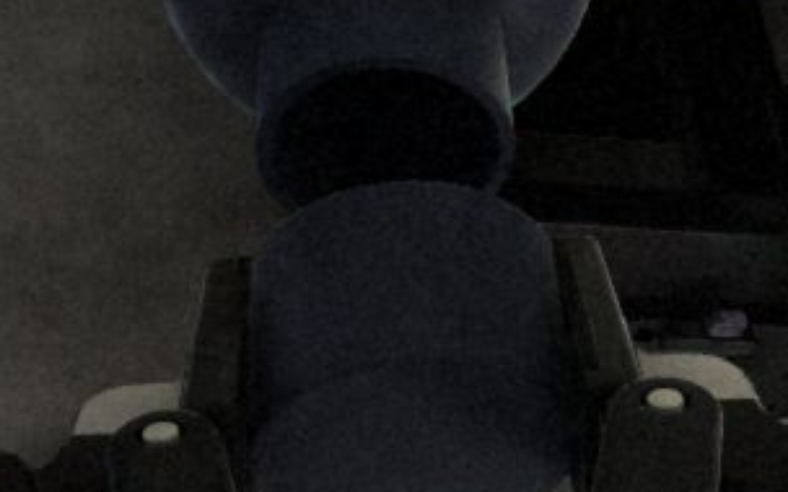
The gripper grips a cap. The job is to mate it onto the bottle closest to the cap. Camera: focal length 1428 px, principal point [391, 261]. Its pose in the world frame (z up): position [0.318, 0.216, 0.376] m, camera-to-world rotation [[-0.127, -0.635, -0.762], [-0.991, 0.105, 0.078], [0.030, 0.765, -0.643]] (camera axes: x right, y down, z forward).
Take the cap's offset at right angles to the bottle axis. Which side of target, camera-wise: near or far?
Far.
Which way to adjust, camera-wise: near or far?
Near.
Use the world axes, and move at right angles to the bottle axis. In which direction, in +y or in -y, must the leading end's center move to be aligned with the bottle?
+y
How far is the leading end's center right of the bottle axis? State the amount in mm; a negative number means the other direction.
+2
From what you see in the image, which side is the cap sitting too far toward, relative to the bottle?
The right
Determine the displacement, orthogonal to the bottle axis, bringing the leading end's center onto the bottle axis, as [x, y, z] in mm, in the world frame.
[6.8, 1.0, 0.0]
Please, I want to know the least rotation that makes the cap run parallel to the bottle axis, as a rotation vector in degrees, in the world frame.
[-1, 1, 0]
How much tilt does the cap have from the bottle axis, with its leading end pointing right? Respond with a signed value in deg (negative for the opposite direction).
-1
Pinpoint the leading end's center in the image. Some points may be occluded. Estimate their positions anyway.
[402, 282]
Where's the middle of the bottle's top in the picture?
[385, 154]
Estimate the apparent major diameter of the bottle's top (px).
260 px
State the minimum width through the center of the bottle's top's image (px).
182 px
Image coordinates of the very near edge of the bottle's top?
[381, 56]
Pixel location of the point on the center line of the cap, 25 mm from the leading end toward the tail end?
[413, 438]
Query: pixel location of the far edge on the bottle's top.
[389, 239]
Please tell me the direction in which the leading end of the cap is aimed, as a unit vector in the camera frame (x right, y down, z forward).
[-0.05, -0.77, 0.63]
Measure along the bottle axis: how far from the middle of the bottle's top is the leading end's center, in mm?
18 mm
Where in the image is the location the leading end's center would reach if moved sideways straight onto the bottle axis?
[389, 251]
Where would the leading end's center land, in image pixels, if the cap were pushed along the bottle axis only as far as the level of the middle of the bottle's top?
[398, 186]
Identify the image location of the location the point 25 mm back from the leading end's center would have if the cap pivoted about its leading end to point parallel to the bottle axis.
[410, 437]
